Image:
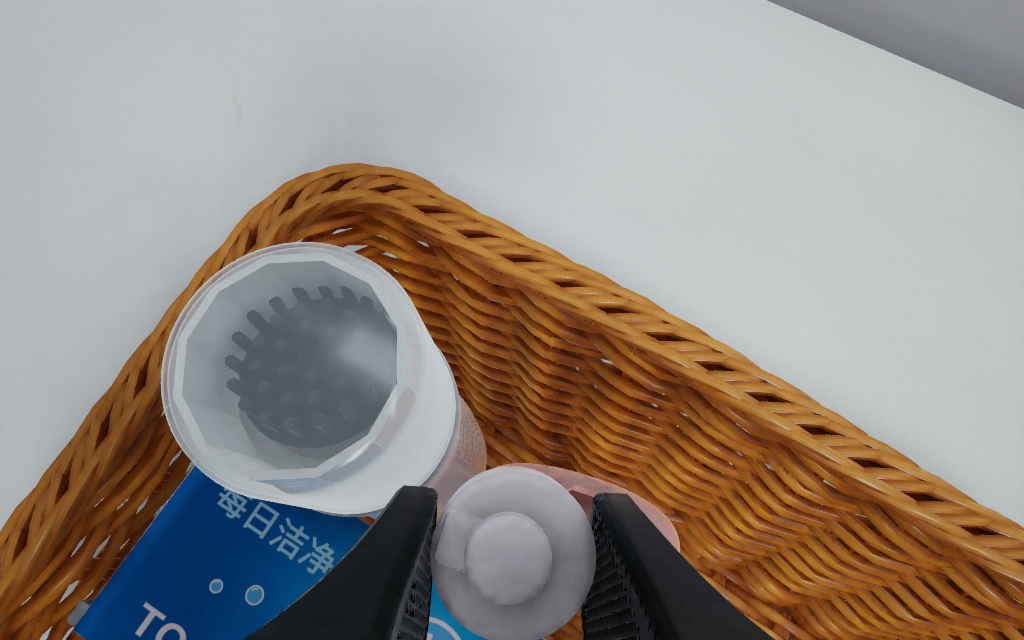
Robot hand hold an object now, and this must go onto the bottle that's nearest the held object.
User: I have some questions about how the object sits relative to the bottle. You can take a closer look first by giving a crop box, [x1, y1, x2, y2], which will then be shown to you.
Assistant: [260, 210, 690, 640]
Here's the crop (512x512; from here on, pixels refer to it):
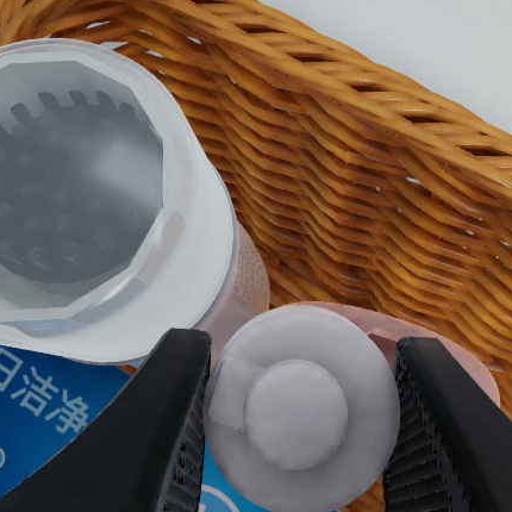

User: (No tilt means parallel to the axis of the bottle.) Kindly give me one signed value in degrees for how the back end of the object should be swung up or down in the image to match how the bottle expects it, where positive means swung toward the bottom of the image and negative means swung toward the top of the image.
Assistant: -9°

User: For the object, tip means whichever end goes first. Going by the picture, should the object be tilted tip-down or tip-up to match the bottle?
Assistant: tip-down

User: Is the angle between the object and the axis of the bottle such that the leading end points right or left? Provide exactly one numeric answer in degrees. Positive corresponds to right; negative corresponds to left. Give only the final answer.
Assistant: -3

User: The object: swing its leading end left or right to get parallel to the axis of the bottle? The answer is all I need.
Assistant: right

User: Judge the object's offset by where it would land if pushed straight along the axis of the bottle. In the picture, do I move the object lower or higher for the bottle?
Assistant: Move it higher in the picture.

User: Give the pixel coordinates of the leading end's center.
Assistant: [299, 394]

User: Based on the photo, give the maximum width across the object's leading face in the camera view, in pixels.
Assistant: 183 px

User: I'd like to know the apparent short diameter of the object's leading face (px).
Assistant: 176 px

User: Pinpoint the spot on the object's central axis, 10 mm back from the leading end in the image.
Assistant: [301, 407]

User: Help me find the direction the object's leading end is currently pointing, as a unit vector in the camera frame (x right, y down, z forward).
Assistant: [-0.03, 0.14, 0.99]

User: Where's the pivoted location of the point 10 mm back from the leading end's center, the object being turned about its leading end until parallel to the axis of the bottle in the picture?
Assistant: [297, 394]

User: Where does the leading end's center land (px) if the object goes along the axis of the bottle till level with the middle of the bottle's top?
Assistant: [301, 393]

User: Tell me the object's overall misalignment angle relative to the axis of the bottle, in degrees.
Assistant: 9°

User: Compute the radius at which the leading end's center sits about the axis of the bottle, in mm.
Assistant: 13.0 mm
